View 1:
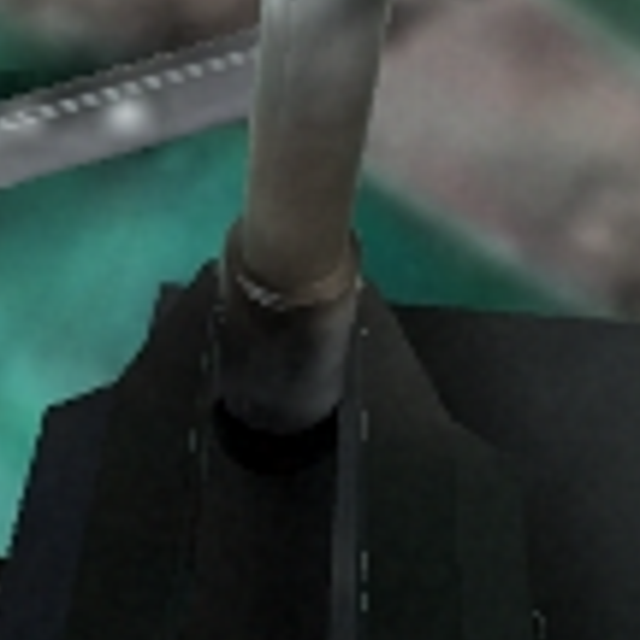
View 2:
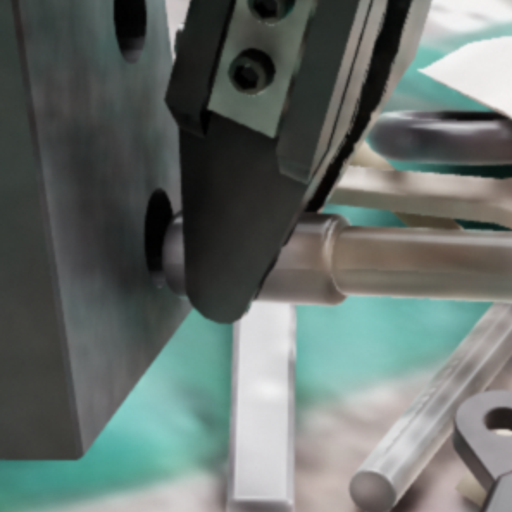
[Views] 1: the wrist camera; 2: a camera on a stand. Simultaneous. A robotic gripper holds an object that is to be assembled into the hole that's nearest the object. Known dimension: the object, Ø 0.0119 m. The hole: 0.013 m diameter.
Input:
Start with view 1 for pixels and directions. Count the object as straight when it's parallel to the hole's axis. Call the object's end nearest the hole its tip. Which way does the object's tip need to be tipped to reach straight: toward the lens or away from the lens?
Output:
Toward the lens, by 2°.

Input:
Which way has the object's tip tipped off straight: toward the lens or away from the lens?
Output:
Away from the lens, by 2°.

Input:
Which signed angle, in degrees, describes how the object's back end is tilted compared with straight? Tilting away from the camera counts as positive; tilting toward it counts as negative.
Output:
-2°

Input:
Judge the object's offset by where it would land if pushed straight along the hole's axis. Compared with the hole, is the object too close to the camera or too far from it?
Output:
Too far

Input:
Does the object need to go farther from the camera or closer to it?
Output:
Closer to the camera, by 2 mm.

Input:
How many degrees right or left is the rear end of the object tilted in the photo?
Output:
7° right.
